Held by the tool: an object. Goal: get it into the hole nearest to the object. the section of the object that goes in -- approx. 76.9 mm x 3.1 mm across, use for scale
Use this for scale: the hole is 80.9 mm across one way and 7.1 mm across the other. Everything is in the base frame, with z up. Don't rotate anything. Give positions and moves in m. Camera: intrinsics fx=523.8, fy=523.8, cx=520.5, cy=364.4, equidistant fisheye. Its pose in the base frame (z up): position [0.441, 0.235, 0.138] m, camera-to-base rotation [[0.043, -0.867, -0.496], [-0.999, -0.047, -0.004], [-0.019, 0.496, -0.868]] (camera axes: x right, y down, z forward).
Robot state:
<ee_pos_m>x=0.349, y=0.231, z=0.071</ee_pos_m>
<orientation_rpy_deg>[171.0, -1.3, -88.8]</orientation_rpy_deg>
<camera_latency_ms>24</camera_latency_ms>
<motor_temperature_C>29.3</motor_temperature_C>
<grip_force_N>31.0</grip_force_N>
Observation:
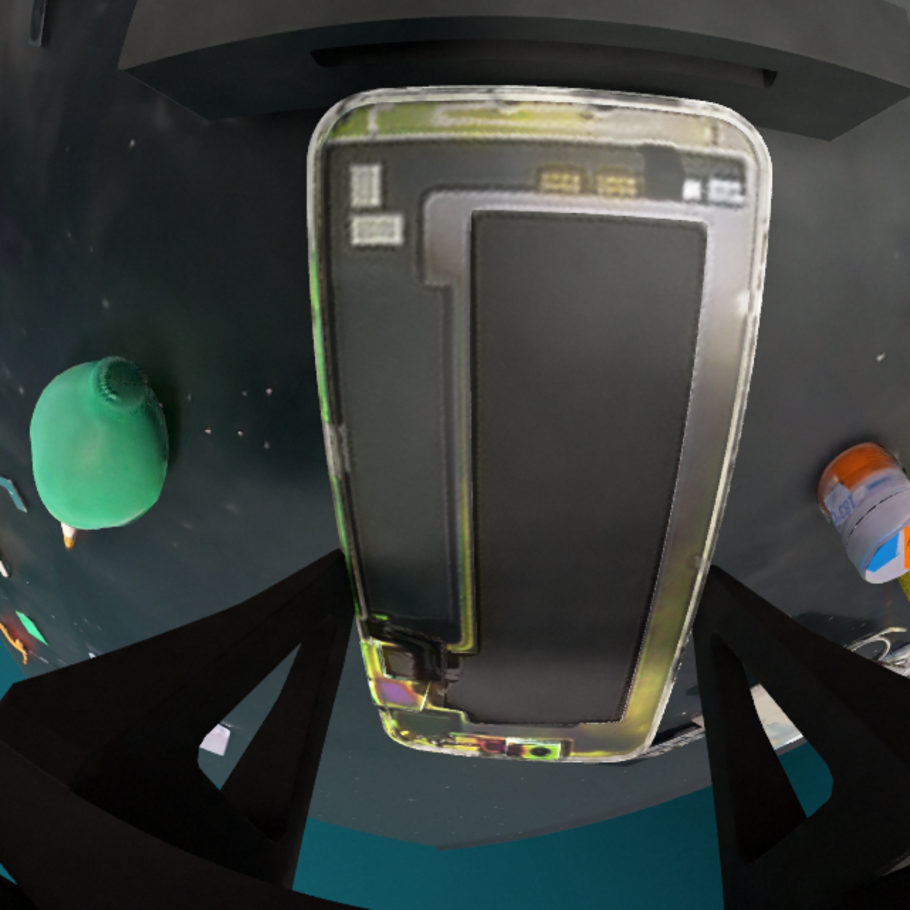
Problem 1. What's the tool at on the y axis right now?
0.231 m

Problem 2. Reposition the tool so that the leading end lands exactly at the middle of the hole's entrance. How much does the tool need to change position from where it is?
x=0.006, y=0.000, z=-0.006
